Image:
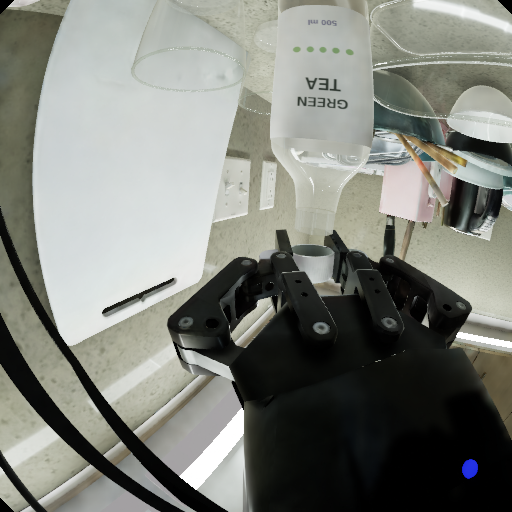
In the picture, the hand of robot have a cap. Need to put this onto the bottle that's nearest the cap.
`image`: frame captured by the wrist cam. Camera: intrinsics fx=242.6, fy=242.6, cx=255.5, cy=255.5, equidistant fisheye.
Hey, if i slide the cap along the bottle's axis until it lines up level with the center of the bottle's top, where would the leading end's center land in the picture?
(313, 233)

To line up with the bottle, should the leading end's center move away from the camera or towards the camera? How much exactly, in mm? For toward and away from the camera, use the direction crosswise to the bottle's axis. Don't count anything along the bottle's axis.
Unclear from this view: probably between 1.0 mm away and 15.0 mm away. I'd look again from closer, or from another side.

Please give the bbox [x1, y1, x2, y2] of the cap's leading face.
[287, 243, 334, 257]

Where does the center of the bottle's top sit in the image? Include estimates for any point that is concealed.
(313, 231)

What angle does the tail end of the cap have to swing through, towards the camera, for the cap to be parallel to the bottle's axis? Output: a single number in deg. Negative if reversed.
0

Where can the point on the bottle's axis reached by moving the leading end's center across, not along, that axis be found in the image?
(311, 247)

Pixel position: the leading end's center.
(311, 250)

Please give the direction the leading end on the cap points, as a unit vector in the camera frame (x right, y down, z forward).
[-0.01, -0.95, -0.31]

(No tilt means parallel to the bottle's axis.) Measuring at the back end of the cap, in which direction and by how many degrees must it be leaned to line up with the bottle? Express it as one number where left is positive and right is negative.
+4°

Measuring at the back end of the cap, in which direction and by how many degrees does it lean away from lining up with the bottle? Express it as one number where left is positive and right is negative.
-4°
